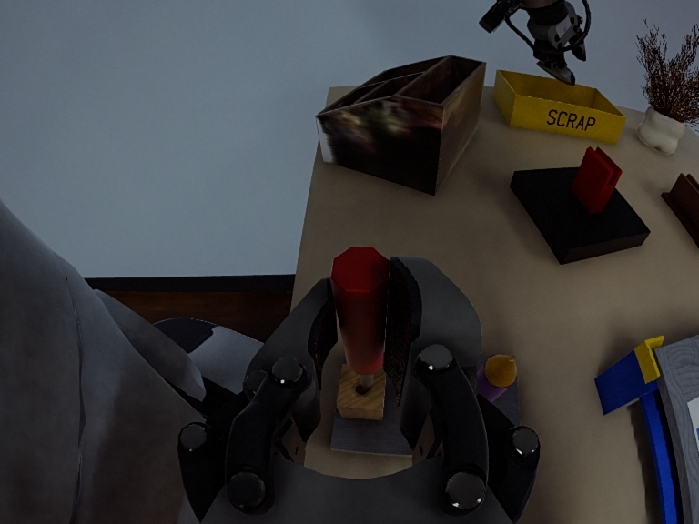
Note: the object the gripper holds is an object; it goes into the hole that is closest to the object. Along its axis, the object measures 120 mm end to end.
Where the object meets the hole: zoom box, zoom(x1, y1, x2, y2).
zoom(310, 330, 410, 430)
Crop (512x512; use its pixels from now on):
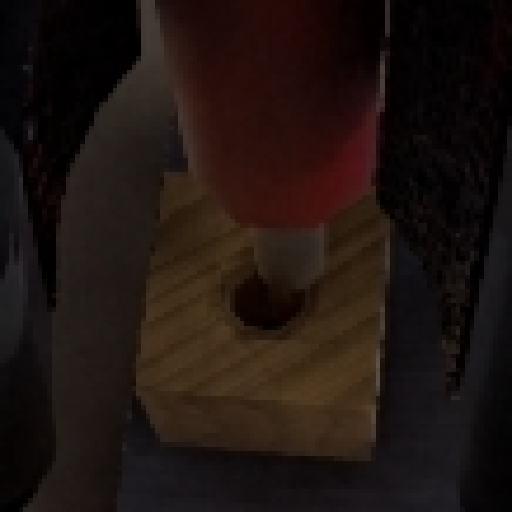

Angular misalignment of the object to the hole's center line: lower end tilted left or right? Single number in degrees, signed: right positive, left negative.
-1

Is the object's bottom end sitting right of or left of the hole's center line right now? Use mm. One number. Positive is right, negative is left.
+3.5

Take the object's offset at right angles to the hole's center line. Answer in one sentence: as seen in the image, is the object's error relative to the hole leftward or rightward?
Its error is rightward.

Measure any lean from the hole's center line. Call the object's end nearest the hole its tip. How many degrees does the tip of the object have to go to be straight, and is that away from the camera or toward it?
2°, toward the camera

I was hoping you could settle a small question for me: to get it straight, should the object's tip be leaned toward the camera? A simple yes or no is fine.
Yes

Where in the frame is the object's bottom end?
(290, 259)

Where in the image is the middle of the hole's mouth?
(265, 287)

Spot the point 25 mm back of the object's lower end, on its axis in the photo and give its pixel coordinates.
(286, 194)

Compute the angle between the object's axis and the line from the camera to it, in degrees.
17

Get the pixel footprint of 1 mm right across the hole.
8.0

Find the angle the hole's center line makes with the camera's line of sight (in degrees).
17

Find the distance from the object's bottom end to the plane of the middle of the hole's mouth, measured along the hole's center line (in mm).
10.2

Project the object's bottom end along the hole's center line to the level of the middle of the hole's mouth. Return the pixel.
(292, 283)

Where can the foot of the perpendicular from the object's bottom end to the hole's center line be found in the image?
(261, 263)

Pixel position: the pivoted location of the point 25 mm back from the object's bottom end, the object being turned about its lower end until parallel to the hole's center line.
(282, 189)
